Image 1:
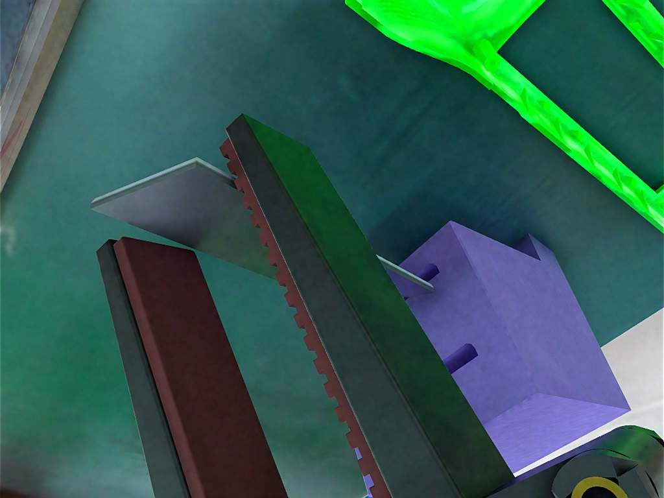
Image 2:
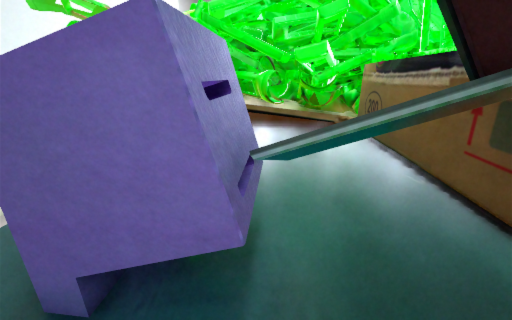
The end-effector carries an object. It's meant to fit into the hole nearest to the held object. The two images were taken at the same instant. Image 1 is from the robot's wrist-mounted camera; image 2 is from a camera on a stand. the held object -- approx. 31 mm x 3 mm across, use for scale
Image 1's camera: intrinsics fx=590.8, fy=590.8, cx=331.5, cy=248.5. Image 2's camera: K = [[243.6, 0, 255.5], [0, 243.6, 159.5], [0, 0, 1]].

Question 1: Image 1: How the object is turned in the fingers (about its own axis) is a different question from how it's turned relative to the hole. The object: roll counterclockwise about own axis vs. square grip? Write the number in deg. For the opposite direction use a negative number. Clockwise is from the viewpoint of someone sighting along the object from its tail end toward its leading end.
-23
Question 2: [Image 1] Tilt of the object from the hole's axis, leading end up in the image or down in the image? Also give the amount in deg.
5 degrees down
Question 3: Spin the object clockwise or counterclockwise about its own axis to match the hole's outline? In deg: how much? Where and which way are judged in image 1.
23 degrees counterclockwise
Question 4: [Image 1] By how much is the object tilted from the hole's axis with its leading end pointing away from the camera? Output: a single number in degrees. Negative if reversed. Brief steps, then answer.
If it were straight, the object would be seen about 45° from end-on
It's seen about 33° from end-on
Its tail end leans 45 - 33 = 12° closer to the camera, so its leading end points farther from the camera
Final answer: 12
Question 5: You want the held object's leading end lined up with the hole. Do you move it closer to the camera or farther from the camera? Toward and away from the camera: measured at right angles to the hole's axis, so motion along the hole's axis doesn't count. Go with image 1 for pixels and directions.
farther
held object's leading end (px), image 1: (388, 295)
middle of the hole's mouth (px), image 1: (400, 296)
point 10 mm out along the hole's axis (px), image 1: (379, 289)
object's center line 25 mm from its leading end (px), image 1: (342, 275)
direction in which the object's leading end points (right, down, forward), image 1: [0.58, 0.29, 0.76]
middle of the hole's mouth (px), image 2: (247, 171)
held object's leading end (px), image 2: (270, 157)
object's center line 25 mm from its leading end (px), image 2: (346, 134)
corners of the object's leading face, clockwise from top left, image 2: (249, 150), (283, 154), (285, 161), (251, 161)
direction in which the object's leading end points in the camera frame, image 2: [-0.88, 0.26, 0.39]
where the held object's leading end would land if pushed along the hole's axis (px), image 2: (243, 163)
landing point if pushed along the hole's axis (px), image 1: (408, 301)
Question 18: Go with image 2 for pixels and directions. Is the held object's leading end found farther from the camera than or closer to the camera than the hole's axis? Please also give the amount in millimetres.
3.1 mm closer
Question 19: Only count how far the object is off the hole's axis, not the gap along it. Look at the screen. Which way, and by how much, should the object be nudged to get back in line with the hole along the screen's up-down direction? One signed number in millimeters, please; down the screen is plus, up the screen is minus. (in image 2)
+2.9 mm
